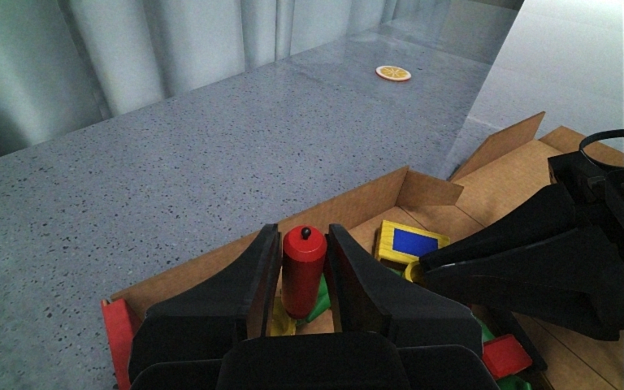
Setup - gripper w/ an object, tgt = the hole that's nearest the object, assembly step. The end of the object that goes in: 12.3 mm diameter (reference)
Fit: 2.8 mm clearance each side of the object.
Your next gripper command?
Shift the object 12.4 mm to the left and 3.2 mm nearer to the camera. Then guide it straight in.
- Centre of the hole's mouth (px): [271, 319]
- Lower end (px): [298, 308]
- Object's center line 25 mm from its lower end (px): [301, 280]
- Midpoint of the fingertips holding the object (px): [302, 242]
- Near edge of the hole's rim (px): [269, 339]
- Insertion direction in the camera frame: [-0.09, 0.73, 0.68]
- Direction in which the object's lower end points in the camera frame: [-0.08, 0.73, 0.68]
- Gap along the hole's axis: 5.1 mm
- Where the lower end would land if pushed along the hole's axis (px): [297, 313]
